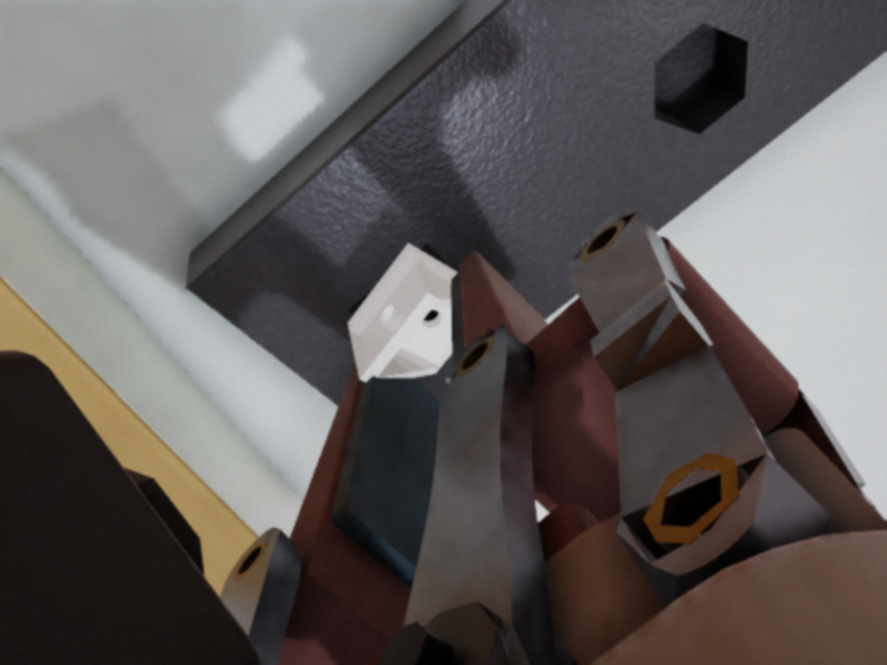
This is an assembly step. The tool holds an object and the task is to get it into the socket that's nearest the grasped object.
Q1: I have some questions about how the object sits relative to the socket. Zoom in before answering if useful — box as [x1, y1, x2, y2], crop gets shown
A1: [240, 150, 570, 480]
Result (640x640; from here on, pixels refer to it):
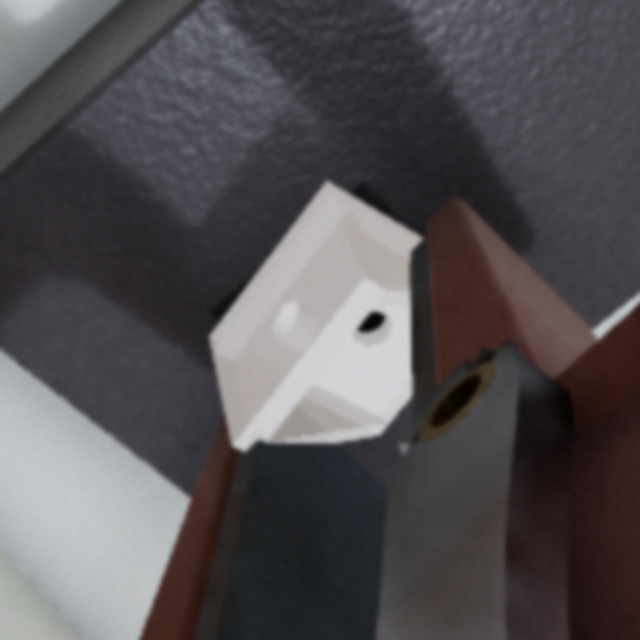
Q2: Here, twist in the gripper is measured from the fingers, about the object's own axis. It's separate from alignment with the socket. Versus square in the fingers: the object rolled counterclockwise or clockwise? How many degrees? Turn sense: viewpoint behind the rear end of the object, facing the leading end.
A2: 9° counterclockwise
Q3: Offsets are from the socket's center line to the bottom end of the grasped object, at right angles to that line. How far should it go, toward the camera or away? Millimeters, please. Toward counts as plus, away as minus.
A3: -3 mm
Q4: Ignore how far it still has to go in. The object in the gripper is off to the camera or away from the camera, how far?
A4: To the camera, 3 mm.
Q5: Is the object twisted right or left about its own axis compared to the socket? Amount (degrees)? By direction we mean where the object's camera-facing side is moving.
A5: 13° left
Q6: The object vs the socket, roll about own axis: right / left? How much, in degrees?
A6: 13° left
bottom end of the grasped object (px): (352, 307)
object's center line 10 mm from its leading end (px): (370, 358)
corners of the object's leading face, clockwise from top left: (327, 180), (492, 279), (374, 421), (209, 336)
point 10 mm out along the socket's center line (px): (371, 361)
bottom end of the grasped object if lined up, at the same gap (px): (361, 333)
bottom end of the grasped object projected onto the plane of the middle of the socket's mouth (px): (344, 286)
